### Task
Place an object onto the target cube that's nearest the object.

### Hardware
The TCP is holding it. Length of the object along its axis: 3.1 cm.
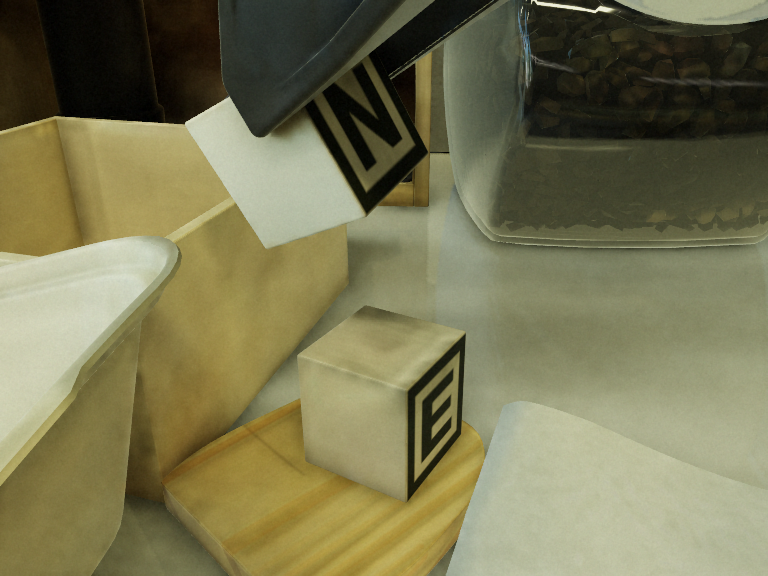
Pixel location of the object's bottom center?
(348, 202)

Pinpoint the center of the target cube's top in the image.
(383, 341)

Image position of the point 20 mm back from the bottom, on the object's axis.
(300, 118)

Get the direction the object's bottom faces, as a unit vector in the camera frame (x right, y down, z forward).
[0.47, 0.81, 0.34]

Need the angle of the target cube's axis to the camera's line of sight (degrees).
60 degrees

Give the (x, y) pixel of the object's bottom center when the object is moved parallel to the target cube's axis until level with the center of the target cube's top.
(352, 335)

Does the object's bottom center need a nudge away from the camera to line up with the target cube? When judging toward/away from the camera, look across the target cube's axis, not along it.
no

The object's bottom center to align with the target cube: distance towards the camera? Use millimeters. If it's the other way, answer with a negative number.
3

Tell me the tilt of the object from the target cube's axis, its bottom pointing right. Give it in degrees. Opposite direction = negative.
28

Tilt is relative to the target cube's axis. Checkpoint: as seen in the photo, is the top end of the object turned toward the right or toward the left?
left

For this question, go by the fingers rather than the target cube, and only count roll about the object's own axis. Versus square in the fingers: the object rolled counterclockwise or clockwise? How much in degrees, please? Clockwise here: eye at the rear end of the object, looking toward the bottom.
clockwise, 1 degree

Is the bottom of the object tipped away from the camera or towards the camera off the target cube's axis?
towards

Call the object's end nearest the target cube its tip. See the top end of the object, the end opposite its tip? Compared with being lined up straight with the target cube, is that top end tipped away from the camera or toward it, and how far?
Away from the camera, 4 degrees.
